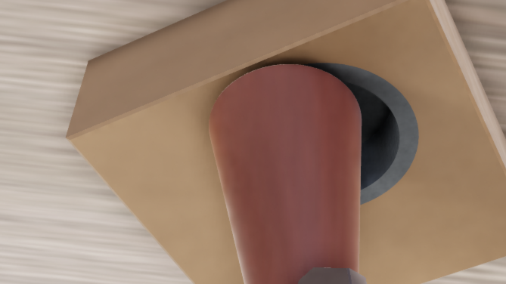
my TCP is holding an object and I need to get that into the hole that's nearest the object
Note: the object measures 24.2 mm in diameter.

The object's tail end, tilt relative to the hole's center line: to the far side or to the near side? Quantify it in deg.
1° to the far side

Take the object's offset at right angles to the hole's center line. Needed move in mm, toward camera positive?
-5 mm

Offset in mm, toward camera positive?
5 mm

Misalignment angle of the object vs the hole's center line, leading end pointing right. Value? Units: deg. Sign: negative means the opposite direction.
-4

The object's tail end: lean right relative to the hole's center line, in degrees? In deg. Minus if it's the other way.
+4

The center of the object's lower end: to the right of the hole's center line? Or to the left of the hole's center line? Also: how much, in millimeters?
6 mm left

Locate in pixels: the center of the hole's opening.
(322, 142)

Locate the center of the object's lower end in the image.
(285, 124)

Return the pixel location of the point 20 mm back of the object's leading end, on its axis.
(293, 214)

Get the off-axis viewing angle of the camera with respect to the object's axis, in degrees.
40

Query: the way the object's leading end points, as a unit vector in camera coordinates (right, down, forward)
[-0.10, -0.67, 0.73]

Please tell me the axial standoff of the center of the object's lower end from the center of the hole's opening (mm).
1

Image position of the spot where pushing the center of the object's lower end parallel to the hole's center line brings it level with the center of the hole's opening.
(285, 119)

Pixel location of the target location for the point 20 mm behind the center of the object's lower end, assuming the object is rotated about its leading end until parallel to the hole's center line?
(284, 212)
